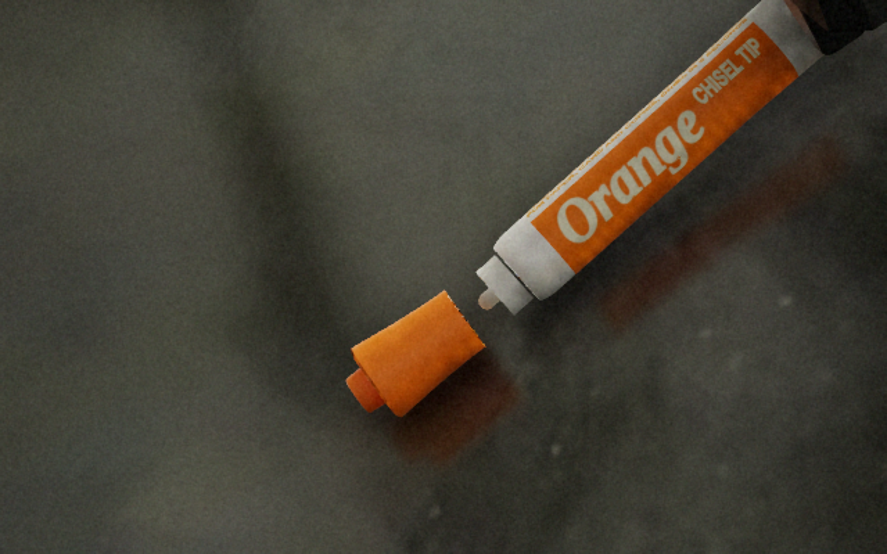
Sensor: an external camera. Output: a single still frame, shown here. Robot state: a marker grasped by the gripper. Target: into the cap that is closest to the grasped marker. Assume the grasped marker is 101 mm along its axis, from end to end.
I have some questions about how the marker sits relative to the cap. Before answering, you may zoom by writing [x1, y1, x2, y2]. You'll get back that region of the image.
[350, 120, 650, 420]
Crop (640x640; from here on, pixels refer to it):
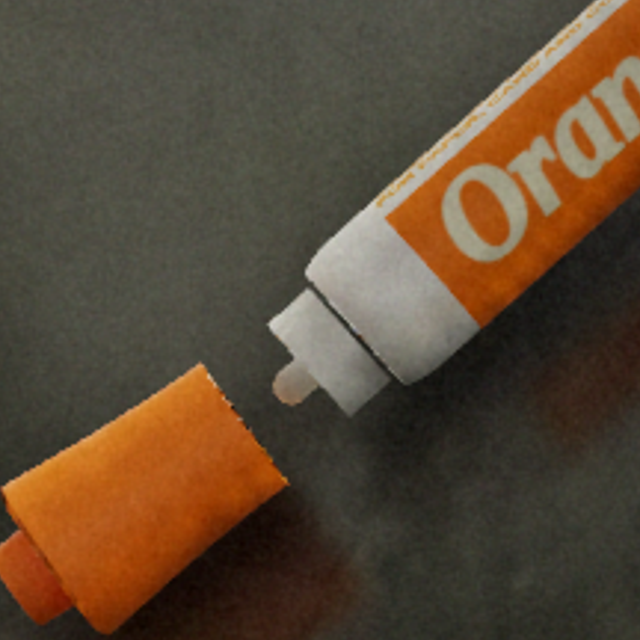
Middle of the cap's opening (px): [244, 423]
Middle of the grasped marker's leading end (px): [278, 398]
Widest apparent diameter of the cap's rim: 133 px
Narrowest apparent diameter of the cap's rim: 2 px
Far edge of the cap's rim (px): [245, 423]
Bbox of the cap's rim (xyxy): [205, 369, 283, 477]
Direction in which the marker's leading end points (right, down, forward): [-0.74, 0.67, 0.01]
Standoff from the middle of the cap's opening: 4 mm
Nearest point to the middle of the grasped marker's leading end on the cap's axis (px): [278, 398]
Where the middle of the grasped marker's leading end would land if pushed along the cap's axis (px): [244, 423]

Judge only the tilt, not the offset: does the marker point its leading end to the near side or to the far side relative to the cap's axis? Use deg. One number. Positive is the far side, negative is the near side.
0

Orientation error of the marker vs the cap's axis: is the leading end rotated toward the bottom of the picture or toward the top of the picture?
Down

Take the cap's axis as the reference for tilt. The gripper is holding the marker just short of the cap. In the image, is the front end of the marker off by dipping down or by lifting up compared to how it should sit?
down

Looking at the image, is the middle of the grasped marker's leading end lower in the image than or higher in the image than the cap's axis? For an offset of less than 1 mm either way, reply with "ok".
ok

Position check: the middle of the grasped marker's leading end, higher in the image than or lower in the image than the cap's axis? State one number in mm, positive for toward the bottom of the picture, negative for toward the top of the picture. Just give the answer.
0
